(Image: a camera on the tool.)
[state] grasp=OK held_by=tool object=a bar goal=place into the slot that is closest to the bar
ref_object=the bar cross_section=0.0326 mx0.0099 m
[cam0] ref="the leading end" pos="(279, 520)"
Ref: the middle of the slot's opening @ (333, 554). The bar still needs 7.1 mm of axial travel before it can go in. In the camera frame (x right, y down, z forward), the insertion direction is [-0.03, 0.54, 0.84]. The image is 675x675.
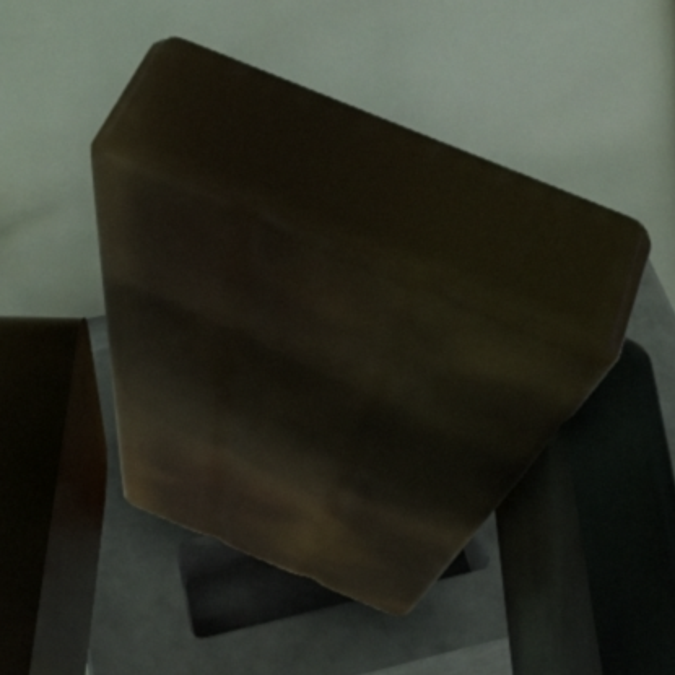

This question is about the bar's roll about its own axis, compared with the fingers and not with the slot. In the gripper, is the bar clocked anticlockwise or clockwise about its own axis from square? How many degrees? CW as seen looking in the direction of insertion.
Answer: 21° clockwise
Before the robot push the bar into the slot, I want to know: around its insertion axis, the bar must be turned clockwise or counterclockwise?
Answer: Counterclockwise
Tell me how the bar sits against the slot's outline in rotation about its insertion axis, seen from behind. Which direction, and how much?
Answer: Clockwise, 35 degrees
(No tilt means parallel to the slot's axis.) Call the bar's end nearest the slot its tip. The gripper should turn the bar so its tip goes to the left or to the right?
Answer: So the tip goes to the right.
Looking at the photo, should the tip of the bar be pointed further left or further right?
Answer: It should be pointed further right.
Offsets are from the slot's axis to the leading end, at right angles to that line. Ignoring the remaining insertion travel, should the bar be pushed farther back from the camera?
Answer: No.
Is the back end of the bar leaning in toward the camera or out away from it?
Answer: toward
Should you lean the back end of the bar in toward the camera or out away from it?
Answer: away
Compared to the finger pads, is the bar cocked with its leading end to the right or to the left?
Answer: Left
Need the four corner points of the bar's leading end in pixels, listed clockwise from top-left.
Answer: (160, 422), (435, 537), (404, 623), (120, 502)
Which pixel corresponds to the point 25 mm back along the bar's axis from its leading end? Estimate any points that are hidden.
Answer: (302, 439)
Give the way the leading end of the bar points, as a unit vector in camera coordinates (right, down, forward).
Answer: [-0.13, 0.46, 0.88]
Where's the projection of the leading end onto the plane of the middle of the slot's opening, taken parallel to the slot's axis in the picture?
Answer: (281, 543)
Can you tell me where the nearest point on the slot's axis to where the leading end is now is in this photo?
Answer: (334, 531)
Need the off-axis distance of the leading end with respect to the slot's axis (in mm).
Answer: 6
